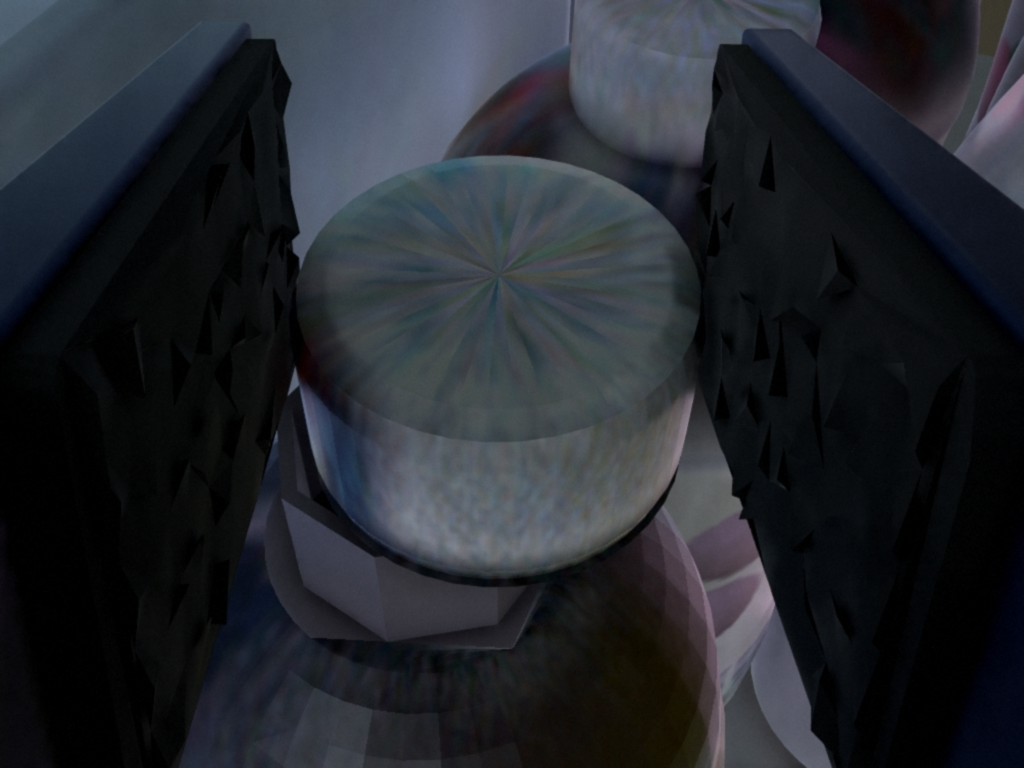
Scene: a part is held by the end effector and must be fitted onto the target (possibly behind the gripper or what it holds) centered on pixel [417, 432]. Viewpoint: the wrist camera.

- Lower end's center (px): (497, 426)
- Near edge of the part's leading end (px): (510, 587)
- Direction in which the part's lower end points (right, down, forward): [0.00, 0.65, 0.76]
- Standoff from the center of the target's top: 2.8 mm
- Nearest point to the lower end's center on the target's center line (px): (415, 412)
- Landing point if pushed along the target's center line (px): (497, 446)

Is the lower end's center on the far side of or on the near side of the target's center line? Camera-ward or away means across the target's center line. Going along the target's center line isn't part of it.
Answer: Near side
